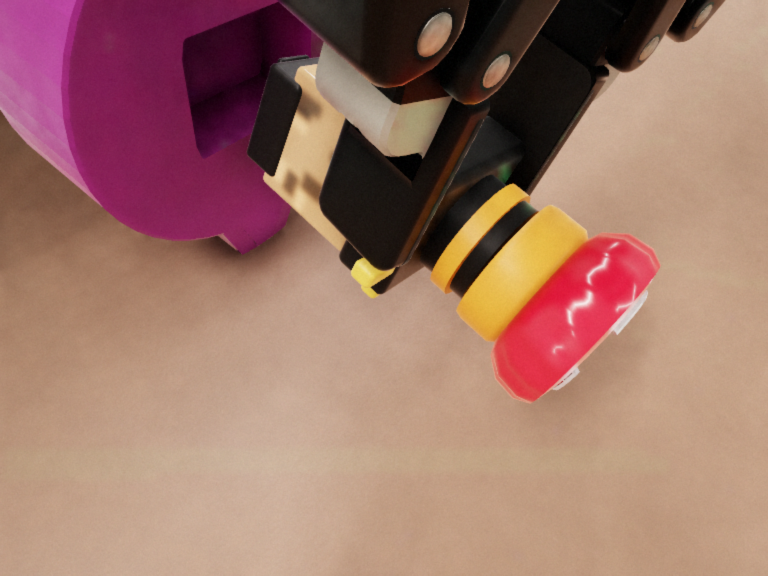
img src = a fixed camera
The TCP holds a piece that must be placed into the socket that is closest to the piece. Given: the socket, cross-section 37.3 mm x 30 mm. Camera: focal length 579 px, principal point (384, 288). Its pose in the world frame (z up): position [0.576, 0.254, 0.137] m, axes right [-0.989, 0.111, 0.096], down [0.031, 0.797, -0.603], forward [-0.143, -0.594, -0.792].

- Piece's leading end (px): (309, 95)
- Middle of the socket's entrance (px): (254, 76)
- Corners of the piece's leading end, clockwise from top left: (266, 57), (373, 43), (341, 123), (240, 151)
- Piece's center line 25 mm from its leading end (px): (387, 161)
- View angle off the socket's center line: 49.7 degrees
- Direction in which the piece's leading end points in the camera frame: [-0.71, -0.66, 0.23]
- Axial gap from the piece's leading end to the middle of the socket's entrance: 0.013 m
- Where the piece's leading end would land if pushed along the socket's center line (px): (271, 71)
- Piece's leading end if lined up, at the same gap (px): (294, 100)
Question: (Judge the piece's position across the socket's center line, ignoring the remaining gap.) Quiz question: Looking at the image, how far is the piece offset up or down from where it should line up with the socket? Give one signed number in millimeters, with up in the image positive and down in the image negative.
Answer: +3 mm
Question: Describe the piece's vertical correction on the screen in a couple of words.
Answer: Move it down
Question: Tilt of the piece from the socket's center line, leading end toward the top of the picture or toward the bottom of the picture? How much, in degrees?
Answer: Up, 7.5 degrees
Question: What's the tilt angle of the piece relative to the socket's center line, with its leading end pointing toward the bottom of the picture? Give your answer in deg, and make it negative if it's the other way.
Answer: -7.5
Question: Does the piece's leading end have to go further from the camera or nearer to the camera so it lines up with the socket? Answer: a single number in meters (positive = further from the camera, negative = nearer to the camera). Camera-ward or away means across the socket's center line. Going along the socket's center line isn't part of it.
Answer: -0.004
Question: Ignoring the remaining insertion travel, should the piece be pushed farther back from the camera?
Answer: No.
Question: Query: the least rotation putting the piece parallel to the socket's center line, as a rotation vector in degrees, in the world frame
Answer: [6, 6, 2]
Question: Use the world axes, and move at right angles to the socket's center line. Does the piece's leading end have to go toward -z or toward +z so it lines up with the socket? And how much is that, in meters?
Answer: +z, 0.001 m
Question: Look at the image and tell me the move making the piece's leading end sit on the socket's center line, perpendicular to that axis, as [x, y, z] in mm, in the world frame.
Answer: [3.6, 3.5, 1.0]
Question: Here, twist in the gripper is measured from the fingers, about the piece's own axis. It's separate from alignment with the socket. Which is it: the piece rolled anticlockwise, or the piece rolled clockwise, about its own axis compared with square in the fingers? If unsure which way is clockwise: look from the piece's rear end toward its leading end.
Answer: Clockwise
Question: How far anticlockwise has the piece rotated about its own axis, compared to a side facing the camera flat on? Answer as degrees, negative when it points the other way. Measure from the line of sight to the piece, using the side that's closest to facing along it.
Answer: 32.5
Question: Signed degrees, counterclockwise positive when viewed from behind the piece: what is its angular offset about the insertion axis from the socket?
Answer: -14.8
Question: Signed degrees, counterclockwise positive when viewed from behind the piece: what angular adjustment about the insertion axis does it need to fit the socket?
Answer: +14.8
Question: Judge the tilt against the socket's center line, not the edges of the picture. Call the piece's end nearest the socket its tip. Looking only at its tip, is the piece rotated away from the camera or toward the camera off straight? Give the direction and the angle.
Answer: Toward the camera, 4.1°
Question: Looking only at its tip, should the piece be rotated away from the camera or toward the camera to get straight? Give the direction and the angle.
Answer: Away from the camera, 4.1°
